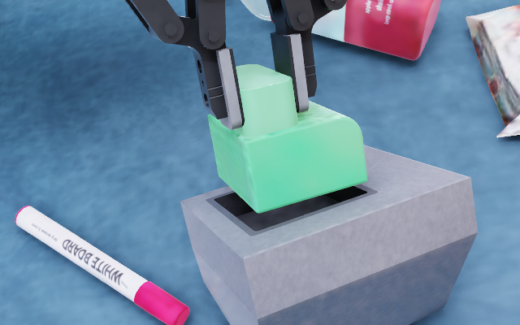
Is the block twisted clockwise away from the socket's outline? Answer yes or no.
Yes
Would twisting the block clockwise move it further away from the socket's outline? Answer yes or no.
Yes
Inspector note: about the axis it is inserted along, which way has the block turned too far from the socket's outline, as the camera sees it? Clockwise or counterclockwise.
clockwise
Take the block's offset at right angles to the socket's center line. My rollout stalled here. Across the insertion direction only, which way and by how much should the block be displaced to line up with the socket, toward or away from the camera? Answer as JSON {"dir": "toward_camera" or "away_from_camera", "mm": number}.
{"dir": "away_from_camera", "mm": 3}
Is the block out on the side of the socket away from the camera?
No
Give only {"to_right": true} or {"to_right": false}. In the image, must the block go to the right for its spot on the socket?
{"to_right": false}
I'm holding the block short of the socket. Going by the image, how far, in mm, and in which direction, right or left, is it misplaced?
3 mm, right
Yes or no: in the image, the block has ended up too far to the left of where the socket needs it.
No
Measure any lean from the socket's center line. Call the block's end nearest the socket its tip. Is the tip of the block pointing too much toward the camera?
No
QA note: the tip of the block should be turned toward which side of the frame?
Right
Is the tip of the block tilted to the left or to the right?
The tip is tilted to the left.
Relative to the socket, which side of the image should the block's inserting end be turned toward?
Right
